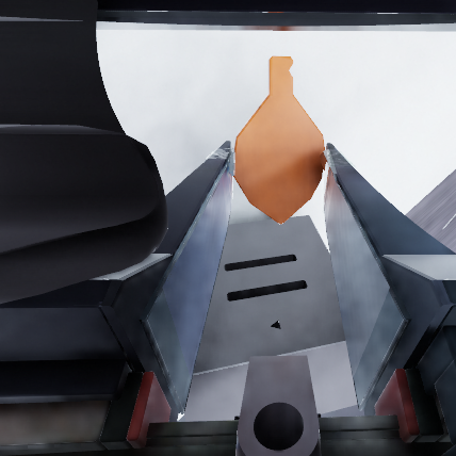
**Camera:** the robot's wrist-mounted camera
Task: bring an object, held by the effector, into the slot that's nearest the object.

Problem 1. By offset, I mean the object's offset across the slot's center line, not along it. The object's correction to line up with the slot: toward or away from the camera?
Away
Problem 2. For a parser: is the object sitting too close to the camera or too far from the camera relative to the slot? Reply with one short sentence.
It is too close to the camera.
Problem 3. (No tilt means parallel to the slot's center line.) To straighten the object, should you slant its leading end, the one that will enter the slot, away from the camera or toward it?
away
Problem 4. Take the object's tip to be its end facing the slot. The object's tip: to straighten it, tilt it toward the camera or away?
Away, by 12°.
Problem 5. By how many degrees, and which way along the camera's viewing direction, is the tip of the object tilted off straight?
12° toward the camera
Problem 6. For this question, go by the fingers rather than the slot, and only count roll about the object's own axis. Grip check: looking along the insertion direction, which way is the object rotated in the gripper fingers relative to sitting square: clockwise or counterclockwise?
Counterclockwise
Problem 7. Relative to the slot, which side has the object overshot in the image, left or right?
Right
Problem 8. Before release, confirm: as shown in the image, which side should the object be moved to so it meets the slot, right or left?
Left
